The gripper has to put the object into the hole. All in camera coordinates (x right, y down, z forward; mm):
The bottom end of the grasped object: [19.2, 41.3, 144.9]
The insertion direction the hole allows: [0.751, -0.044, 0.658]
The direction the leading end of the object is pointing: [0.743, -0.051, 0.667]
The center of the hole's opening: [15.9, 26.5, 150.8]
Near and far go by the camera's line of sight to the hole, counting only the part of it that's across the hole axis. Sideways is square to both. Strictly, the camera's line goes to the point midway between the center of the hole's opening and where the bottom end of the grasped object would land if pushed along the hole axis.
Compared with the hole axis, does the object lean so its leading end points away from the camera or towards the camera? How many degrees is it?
0 deg
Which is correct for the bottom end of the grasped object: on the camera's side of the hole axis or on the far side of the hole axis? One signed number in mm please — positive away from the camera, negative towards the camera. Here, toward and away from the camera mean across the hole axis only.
-0.9
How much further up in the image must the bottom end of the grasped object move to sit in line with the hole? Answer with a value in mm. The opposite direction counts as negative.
+16.1
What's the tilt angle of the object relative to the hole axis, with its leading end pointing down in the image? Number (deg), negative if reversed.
-1
